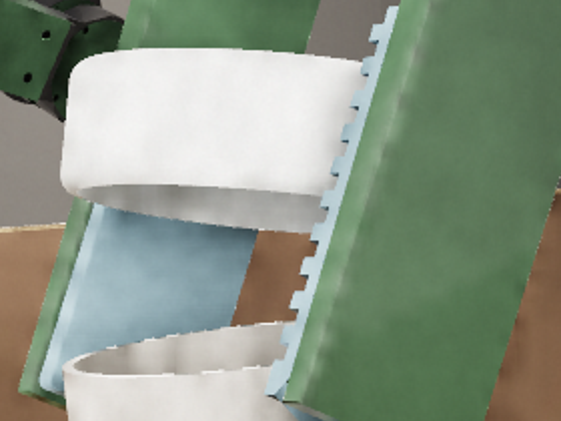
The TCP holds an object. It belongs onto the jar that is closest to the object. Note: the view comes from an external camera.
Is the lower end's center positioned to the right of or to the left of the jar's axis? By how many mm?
Right, 5.1 mm
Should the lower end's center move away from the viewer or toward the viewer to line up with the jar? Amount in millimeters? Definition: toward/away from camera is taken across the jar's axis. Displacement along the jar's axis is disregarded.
Toward, 4.2 mm
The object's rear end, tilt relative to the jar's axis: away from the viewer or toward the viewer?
Away
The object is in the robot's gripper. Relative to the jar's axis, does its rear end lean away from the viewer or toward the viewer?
Away
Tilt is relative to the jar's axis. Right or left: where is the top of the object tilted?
right
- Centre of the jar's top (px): (241, 346)
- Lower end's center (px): (269, 211)
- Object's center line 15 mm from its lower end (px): (280, 88)
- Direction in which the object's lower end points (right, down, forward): [-0.10, 0.99, -0.11]
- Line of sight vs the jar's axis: 83 deg
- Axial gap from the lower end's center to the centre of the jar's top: 15.2 mm
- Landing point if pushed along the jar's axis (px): (283, 337)
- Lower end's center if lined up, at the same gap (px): (226, 219)
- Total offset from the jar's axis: 6.6 mm
